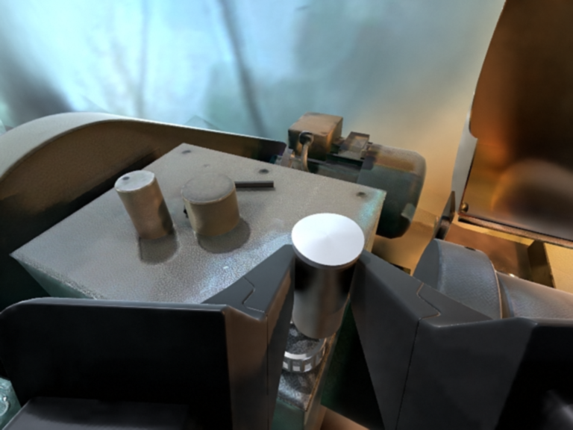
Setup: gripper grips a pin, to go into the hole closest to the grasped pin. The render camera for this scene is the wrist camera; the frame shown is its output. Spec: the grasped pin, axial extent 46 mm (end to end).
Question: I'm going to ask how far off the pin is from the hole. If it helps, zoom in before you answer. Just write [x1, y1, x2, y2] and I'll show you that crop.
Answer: [200, 210, 380, 390]
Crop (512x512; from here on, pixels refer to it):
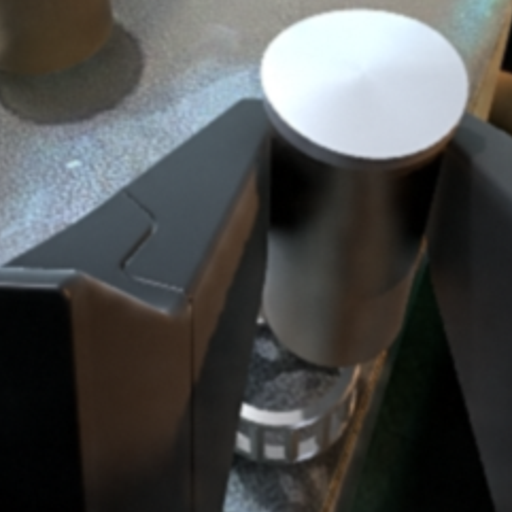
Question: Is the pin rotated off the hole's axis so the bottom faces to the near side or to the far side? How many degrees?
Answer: 0.5 deg to the far side
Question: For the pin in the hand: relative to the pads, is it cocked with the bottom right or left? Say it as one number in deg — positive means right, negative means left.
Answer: -0.2
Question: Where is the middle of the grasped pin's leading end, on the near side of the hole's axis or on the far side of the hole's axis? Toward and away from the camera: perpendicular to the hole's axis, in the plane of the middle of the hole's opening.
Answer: Far side
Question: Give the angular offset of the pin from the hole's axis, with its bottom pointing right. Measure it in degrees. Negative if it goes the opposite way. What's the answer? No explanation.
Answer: -1.3
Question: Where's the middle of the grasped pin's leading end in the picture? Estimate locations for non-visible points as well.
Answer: [333, 300]
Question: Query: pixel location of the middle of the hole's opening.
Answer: [278, 343]
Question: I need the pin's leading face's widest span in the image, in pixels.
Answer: 143
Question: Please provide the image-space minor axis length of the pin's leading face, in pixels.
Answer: 127
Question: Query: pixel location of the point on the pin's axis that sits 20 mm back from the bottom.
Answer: [344, 217]
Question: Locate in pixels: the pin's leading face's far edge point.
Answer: [334, 240]
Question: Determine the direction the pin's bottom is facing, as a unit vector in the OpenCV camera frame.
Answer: [0.00, 0.75, 0.66]
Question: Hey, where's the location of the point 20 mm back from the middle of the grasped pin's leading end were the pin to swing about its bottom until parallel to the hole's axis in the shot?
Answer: [340, 216]
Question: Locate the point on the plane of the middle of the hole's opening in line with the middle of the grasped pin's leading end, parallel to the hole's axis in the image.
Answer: [329, 341]
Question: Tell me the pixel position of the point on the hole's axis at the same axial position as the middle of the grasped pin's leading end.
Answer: [278, 303]
